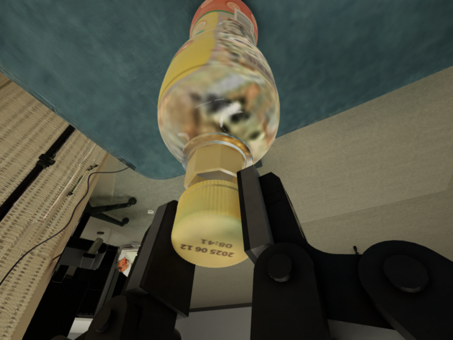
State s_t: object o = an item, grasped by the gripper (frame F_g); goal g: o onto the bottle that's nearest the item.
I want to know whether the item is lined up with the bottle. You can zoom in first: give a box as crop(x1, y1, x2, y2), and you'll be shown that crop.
crop(170, 160, 300, 290)
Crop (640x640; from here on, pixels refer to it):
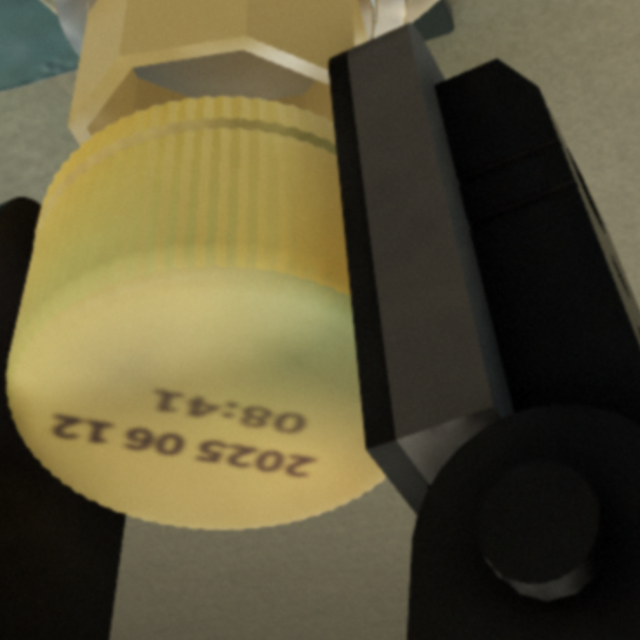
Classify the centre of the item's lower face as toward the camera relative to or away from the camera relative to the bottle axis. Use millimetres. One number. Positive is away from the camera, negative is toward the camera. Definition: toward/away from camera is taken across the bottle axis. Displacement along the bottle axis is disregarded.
6
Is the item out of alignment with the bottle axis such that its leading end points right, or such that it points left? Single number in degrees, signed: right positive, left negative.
-0.3
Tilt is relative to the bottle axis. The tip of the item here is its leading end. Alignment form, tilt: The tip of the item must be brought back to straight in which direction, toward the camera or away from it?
The tip must be brought back 13.4° toward the camera.
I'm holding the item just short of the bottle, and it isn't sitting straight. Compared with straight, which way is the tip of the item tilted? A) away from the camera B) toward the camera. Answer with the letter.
A
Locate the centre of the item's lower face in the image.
(227, 243)
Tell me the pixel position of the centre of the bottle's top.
(225, 141)
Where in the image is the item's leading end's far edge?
(221, 365)
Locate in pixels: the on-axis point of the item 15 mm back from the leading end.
(221, 396)
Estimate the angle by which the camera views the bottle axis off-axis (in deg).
52.8 degrees
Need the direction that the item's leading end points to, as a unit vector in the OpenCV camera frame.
[-0.01, -0.56, 0.83]
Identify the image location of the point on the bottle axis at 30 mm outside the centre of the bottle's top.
(204, 526)
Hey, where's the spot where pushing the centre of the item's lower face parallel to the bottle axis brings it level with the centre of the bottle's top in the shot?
(230, 185)
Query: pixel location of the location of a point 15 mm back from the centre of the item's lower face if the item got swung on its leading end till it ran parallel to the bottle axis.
(218, 421)
